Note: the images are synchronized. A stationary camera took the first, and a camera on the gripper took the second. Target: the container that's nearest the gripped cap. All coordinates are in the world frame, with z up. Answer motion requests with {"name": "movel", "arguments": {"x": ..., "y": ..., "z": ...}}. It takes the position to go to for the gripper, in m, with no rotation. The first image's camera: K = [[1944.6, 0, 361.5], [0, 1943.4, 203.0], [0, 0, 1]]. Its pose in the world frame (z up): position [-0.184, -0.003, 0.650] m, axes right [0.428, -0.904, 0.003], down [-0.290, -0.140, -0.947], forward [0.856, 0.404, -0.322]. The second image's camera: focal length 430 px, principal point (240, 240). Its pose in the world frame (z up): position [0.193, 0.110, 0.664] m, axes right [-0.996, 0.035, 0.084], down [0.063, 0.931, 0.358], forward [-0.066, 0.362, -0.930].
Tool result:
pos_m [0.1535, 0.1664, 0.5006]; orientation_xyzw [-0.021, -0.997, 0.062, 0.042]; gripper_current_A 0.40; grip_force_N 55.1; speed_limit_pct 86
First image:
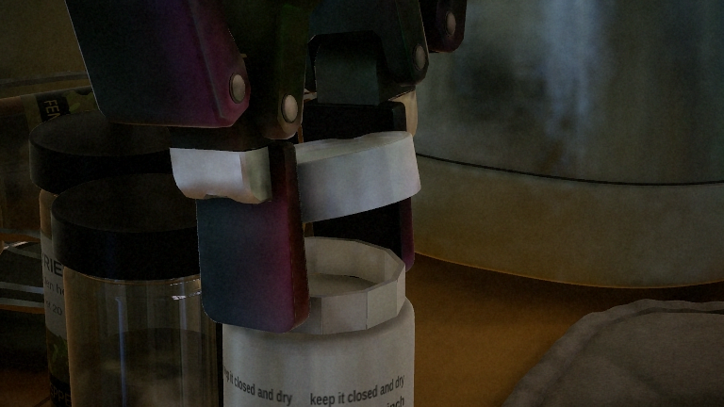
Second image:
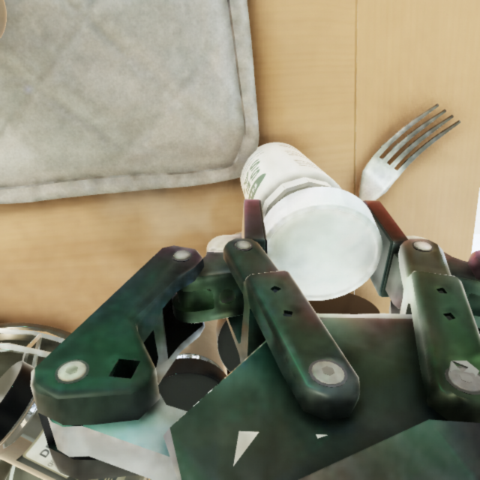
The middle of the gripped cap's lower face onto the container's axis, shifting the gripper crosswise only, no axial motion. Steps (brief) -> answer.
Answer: Now at [0.1535, 0.1664, 0.5006]
Move by [0.0002, 0.0008, 0.0000]
x: 0.1535 + 0.0002 = 0.1537
y: 0.1664 + 0.0008 = 0.1672
z: 0.5006 + 0.0000 = 0.5006
Answer: {"name": "movel", "arguments": {"x": 0.1537, "y": 0.1672, "z": 0.5006}}
